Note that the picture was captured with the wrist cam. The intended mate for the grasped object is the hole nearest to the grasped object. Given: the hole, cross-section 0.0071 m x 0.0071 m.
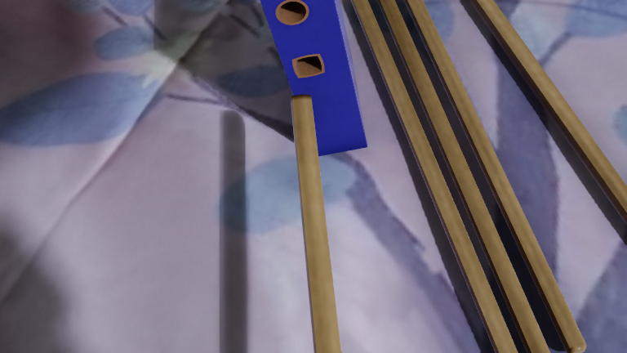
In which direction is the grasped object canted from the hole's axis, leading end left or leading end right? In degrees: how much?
right, 0.2 deg
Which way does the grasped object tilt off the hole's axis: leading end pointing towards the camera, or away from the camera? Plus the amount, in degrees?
away, 1.5 deg
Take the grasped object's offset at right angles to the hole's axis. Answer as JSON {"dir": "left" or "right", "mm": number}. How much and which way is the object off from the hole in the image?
{"dir": "left", "mm": 3.2}
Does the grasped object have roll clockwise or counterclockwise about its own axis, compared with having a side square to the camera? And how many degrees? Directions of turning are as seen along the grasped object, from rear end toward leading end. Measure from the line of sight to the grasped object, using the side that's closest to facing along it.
clockwise, 5.0 deg
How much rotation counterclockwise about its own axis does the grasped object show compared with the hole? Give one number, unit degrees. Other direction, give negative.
-13.4
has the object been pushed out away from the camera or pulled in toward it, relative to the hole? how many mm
pushed out away from the camera, 3.6 mm
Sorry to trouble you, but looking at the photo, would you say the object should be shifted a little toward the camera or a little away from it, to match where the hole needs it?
toward
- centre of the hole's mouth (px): x=308, y=66
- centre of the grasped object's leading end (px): x=301, y=99
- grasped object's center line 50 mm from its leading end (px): x=317, y=257
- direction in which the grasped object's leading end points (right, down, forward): [-0.09, -0.81, 0.58]
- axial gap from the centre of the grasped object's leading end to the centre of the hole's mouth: 0.89 cm
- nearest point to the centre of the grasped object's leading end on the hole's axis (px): x=311, y=89
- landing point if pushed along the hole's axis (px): x=298, y=76
